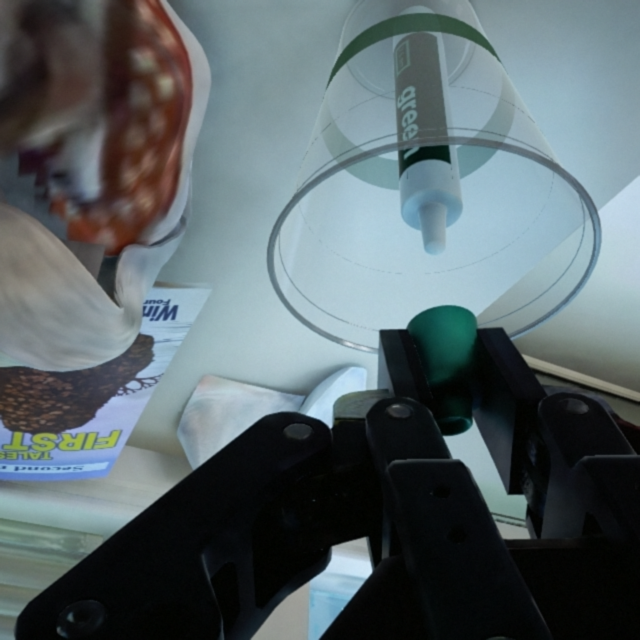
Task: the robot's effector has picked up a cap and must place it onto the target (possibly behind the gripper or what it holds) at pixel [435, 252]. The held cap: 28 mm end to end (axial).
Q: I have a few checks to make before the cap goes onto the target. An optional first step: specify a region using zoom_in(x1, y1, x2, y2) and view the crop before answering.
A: zoom_in(310, 170, 590, 450)
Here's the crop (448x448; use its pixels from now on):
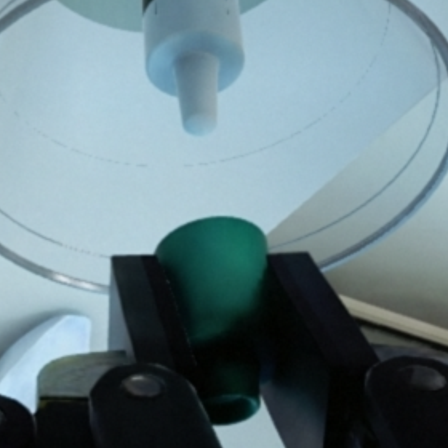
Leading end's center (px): (208, 247)
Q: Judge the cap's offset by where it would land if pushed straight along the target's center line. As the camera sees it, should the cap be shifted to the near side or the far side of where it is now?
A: the far side
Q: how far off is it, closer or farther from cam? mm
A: closer, 7.1 mm
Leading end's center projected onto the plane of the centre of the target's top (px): (194, 103)
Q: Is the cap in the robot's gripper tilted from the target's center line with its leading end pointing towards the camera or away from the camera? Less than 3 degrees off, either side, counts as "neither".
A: neither
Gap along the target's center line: 29.8 mm
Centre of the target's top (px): (200, 131)
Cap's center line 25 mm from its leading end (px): (222, 394)
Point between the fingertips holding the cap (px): (205, 313)
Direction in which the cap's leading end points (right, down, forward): [0.02, -0.81, 0.58]
